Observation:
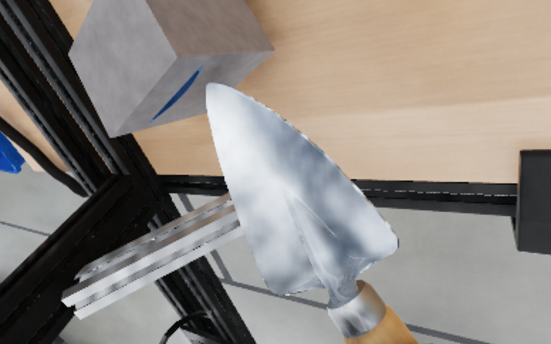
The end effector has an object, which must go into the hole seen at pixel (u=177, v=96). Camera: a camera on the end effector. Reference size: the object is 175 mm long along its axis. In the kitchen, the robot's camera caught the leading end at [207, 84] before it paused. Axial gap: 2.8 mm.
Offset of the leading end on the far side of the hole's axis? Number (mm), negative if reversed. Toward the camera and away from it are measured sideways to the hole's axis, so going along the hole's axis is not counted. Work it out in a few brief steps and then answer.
Leading end at [207, 84], hole at [177, 96]
Gap along the axis ≈ 2.8 mm
Pushed straight in, it lands at [204, 77]
Its miss has a component of 3.7 px nearer to the camera
Scale that way ≈ 0.96 px/mm
Offset = 3.7 / 0.96 = 3.9 mm
Answer: -3.9
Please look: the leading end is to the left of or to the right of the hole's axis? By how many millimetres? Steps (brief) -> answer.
Leading end at [207, 84], hole at [177, 96]
Gap along the axis ≈ 2.8 mm
Pushed straight in, it lands at [204, 77]
Its miss has a component of 32.5 px to the right
Scale that way ≈ 2.85 px/mm
Offset = 32.5 / 2.85 = 11.4 mm
Answer: right, 11.4 mm
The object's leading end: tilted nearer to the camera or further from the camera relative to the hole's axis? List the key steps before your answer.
If it were straight, the object would be seen about 72° from end-on
It's seen about 68° from end-on
Its rear end leans 72 - 68 = 4° nearer to the camera, so its leading end points further from the camera
Answer: further
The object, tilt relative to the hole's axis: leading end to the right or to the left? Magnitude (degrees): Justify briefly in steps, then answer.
Leading end at [207, 84]
50 mm back along its center line: [294, 206]
If it were straight, that would be at [282, 213]
The difference has a component of 13.9 px to the right
At about 3.15 px/mm, that's 13.9 / 3.15 = 4.4 mm
Its rear end leans asin(4.4 / 50) = 5° that way, so its leading end points to the left
Answer: left, 5 deg
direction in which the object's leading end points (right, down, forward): [-0.56, -0.80, 0.23]
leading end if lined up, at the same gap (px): [181, 102]
